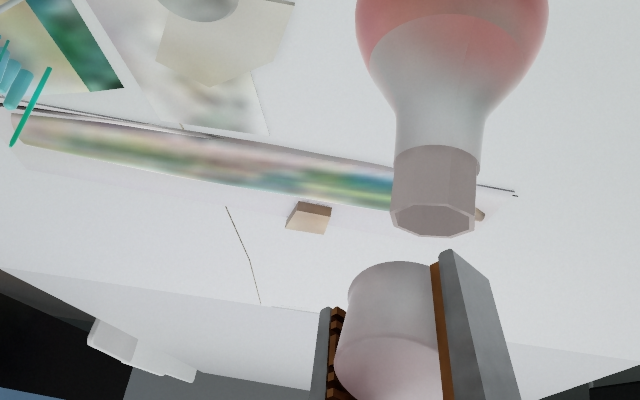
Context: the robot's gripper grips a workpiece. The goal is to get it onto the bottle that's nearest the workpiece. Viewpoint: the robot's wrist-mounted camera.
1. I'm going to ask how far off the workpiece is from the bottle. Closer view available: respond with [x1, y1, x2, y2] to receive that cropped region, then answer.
[320, 140, 580, 400]
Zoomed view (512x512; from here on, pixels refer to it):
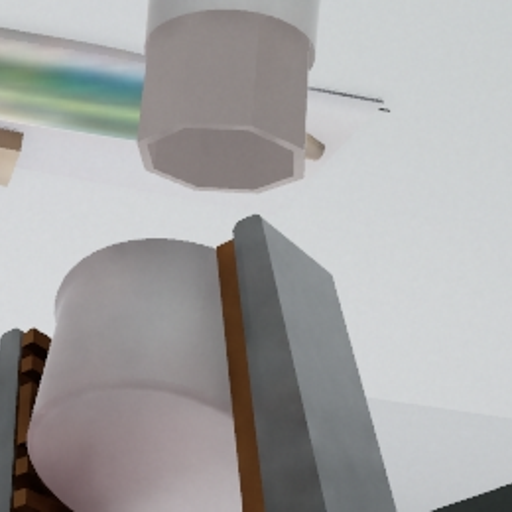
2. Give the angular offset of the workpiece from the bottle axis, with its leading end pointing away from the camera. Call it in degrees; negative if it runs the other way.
28
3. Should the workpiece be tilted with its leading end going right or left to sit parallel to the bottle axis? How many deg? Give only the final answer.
1° left
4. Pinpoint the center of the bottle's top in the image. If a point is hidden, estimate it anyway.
(220, 160)
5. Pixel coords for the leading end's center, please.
(171, 328)
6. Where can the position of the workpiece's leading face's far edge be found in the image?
(163, 405)
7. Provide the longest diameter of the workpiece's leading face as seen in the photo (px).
244
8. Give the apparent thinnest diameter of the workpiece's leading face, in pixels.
166
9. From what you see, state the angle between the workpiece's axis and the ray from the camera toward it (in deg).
47
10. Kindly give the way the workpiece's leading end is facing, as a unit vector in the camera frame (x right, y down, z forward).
[0.24, -0.57, 0.79]
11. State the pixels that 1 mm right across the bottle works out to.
7.2
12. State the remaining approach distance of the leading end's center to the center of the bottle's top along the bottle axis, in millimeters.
25.0 mm
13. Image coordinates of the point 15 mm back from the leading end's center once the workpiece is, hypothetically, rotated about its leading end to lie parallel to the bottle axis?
(159, 444)
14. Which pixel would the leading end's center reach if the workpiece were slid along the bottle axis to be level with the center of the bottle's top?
(187, 157)
